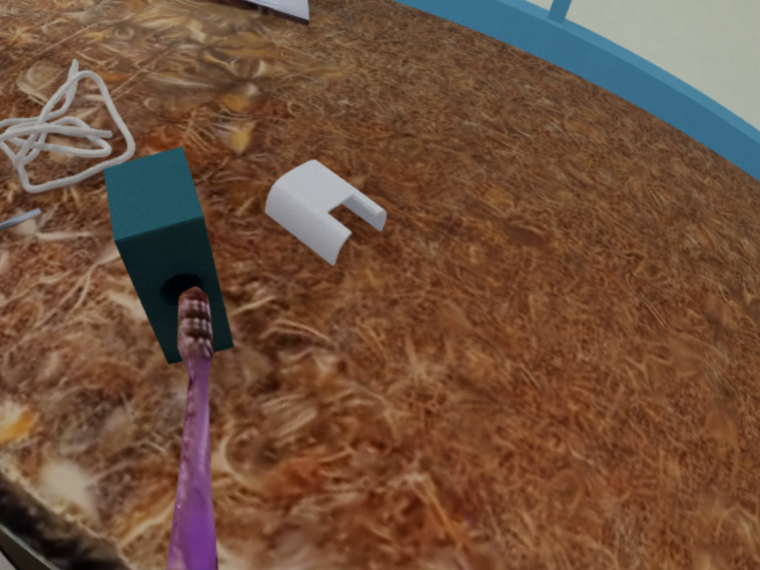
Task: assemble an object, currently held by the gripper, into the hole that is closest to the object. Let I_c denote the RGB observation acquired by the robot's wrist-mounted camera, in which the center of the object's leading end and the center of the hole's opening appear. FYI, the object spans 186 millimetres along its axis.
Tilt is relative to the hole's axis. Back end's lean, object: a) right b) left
b
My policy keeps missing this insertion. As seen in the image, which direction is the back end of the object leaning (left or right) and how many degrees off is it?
Left, 10.9 degrees
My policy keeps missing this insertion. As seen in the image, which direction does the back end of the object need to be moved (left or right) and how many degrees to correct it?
Right, 10.9 degrees
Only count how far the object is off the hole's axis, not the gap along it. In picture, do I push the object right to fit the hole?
No
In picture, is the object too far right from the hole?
Yes
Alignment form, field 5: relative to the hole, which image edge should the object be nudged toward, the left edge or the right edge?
Left edge
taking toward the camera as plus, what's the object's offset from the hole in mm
+1.7 mm
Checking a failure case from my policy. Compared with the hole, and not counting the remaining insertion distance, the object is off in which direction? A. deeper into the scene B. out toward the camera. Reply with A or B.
B
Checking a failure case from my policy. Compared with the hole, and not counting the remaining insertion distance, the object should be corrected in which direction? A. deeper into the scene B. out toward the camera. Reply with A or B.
A
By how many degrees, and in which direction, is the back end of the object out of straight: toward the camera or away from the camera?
6.9°, toward the camera
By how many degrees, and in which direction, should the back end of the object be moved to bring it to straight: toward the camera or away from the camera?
6.9°, away from the camera
